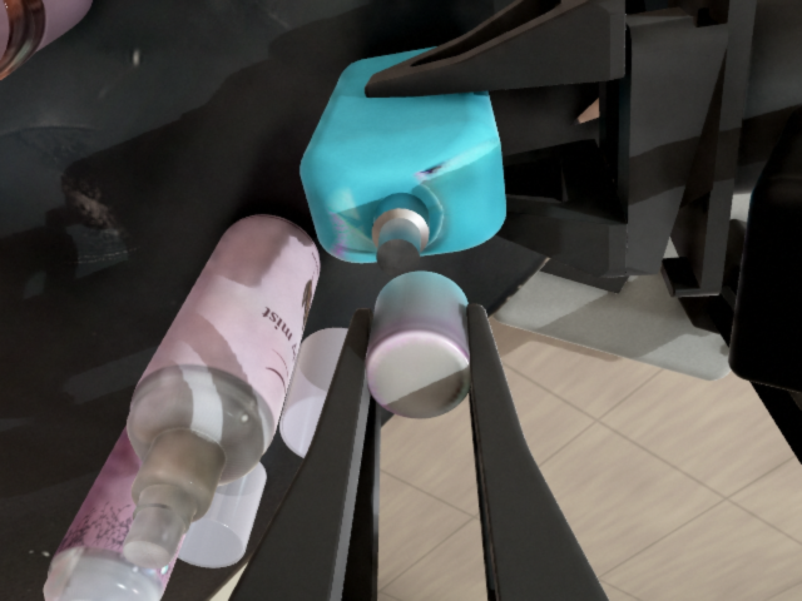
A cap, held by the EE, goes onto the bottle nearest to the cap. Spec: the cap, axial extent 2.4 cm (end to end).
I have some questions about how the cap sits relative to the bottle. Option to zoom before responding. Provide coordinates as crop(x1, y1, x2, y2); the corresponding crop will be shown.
crop(230, 160, 510, 440)
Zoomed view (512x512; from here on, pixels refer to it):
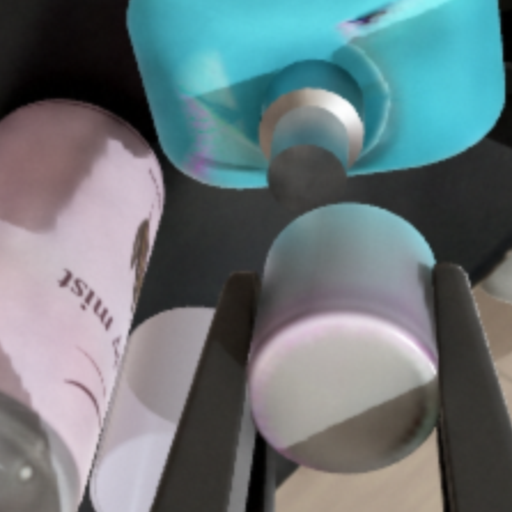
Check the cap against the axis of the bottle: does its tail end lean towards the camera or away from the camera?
towards
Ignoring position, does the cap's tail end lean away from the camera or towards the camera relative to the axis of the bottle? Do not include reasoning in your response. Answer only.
towards
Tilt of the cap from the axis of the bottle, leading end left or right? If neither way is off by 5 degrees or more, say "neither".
neither
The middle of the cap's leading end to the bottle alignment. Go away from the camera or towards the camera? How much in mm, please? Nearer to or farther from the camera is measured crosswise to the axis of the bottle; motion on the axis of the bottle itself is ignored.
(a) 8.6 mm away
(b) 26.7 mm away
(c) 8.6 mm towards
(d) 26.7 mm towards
c
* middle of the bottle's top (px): (306, 179)
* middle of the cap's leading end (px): (350, 280)
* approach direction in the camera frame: [0.04, -0.56, 0.82]
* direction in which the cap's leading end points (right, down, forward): [0.06, -0.50, 0.87]
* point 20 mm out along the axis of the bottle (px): (298, 272)
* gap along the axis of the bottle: 8.9 mm
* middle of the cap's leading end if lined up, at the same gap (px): (303, 218)
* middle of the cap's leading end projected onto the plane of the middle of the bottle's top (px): (351, 240)
